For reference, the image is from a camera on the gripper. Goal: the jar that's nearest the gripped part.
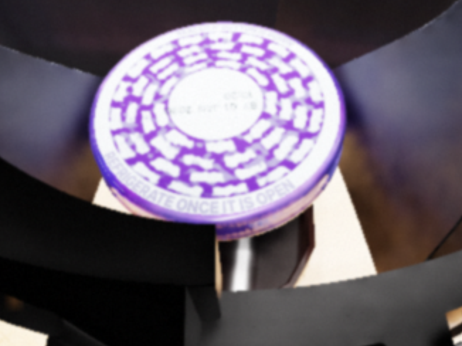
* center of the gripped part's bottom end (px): (217,120)
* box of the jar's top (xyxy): [141, 149, 316, 312]
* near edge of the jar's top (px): (237,314)
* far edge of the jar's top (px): (220,148)
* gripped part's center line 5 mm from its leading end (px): (216,108)
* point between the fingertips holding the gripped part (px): (215,93)
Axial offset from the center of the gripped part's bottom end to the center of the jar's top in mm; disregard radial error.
Can't tell exactly when looking along the axis: about 32 to 45 mm. A side view would help.
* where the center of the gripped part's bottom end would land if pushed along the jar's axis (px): (222,168)
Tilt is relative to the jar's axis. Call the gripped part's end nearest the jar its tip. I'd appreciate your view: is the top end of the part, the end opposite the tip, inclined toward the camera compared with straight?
No
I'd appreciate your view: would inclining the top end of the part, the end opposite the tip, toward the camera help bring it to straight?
Yes
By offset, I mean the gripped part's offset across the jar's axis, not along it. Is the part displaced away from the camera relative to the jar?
Yes
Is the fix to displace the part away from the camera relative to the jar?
No
